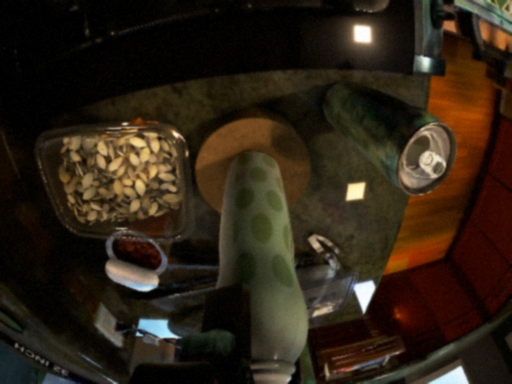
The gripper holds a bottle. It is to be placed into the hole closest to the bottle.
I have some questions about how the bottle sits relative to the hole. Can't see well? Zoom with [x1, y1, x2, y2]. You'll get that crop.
[110, 90, 370, 350]
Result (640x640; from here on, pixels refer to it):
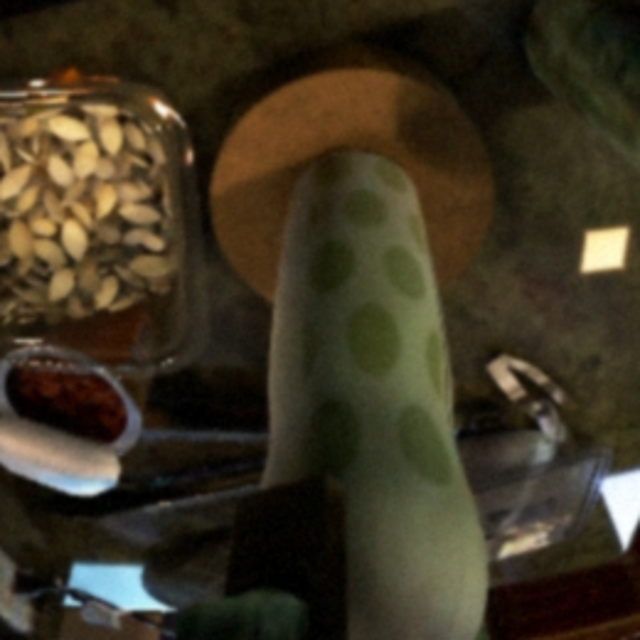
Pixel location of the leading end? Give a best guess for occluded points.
[353, 207]
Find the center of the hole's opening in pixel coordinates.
[353, 209]
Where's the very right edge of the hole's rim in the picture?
[417, 201]
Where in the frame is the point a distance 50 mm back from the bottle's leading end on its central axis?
[356, 281]
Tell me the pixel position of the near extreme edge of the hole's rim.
[346, 150]
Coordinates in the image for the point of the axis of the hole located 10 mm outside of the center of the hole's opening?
[354, 221]
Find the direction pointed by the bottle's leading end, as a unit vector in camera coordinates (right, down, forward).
[-0.02, -0.56, 0.83]
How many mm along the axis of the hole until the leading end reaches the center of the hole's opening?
4.1 mm
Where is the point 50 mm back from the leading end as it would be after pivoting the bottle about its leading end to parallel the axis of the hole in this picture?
[362, 277]
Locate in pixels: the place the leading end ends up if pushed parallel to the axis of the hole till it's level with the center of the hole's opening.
[353, 202]
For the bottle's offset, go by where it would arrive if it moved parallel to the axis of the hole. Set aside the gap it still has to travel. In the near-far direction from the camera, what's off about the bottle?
It's too near the camera.
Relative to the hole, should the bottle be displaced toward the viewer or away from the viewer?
Away from the viewer
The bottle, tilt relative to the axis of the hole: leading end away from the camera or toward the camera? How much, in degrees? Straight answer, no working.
toward, 2 degrees
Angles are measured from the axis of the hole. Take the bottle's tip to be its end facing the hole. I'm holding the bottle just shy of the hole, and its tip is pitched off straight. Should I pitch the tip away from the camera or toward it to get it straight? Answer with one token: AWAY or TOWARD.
AWAY
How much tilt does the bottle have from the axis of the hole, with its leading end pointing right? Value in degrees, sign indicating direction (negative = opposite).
3
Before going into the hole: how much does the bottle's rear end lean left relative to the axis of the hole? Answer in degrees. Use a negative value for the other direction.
3
